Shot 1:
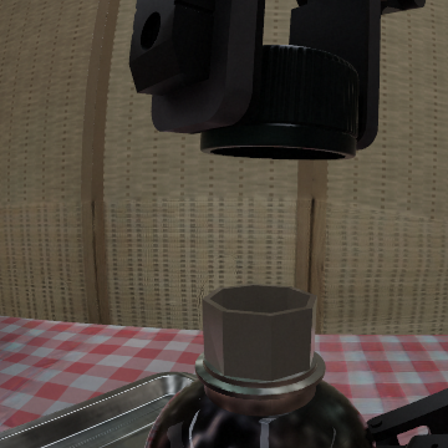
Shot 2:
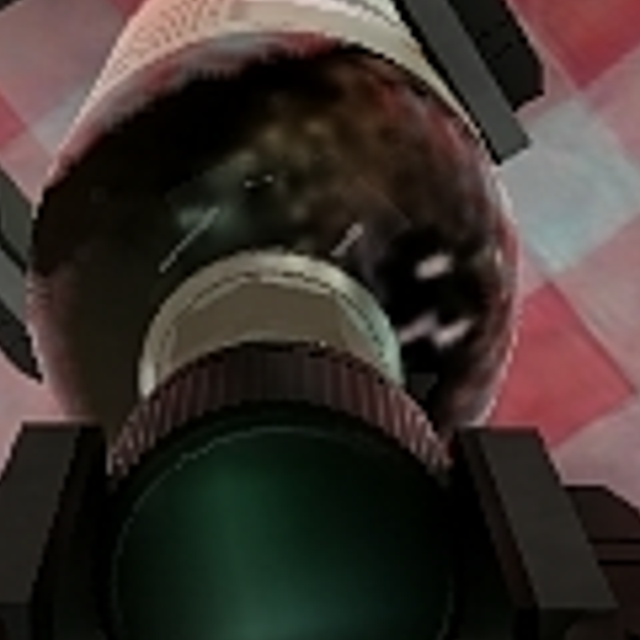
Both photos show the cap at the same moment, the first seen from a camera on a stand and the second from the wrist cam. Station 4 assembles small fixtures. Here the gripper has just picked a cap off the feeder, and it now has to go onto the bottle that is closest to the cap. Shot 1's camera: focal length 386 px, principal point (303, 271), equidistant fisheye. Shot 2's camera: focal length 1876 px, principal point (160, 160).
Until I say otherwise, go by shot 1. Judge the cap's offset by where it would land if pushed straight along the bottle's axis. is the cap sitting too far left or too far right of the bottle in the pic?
too far right
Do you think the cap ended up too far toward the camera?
Yes
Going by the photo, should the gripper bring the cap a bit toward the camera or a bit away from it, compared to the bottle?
A bit away from the camera, 3.4 mm.
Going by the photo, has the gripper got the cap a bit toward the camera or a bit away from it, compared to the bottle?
A bit toward the camera, 3.4 mm.
